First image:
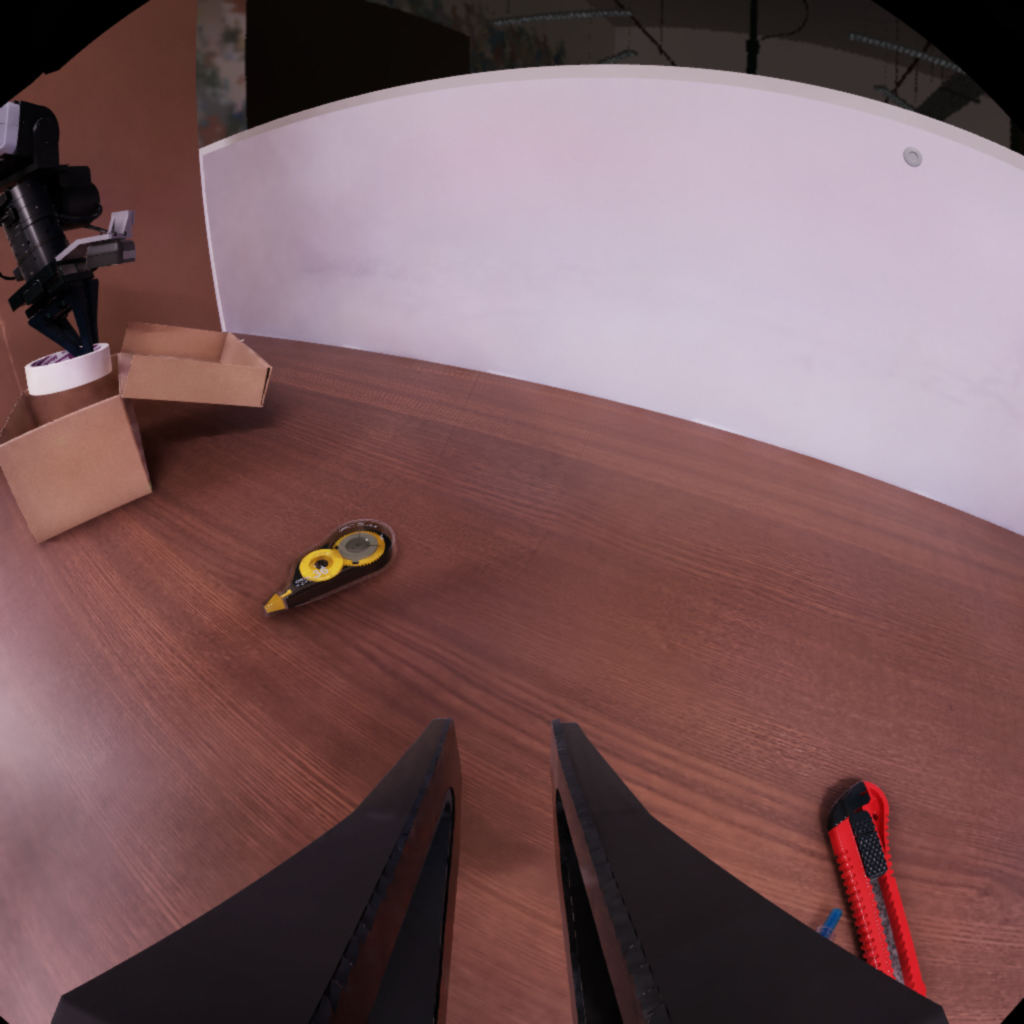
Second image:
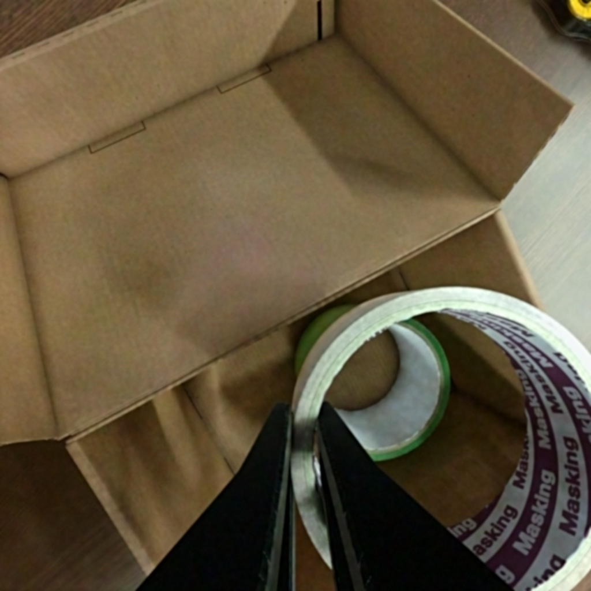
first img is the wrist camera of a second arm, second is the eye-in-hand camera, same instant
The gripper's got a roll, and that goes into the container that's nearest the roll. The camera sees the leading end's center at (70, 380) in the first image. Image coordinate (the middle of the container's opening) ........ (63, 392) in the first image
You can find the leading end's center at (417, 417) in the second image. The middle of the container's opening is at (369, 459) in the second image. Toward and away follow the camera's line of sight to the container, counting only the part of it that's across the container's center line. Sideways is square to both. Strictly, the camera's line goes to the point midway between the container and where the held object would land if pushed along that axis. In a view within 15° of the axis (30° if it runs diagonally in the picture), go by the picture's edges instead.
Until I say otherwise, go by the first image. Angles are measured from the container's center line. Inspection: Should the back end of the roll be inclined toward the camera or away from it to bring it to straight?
The back end should be inclined 2° toward the camera.
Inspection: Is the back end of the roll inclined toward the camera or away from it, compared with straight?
The back end is inclined 2° away from the camera.
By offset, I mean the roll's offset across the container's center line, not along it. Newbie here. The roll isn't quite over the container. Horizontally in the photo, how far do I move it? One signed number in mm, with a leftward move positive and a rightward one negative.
+11.1 mm
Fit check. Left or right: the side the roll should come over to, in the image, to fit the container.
Left
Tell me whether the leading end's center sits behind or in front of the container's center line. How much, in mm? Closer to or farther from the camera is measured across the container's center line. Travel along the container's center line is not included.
In front, 23.9 mm
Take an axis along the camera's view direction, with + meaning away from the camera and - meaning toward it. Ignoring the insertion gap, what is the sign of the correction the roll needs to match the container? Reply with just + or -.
+
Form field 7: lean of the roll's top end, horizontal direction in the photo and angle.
Right, 7°
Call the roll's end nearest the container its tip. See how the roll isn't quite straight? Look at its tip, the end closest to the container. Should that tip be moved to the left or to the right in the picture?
Right
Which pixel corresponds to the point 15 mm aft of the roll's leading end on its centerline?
(68, 365)
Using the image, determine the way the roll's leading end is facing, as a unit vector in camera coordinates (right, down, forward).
[-0.08, 0.87, 0.48]
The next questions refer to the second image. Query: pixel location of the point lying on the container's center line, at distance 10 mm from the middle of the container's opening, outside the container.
(379, 476)
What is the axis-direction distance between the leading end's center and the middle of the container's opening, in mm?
13.2 mm
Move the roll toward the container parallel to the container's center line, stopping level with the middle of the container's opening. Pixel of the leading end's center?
(400, 402)
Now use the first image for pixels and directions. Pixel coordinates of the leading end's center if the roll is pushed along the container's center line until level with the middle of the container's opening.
(74, 392)
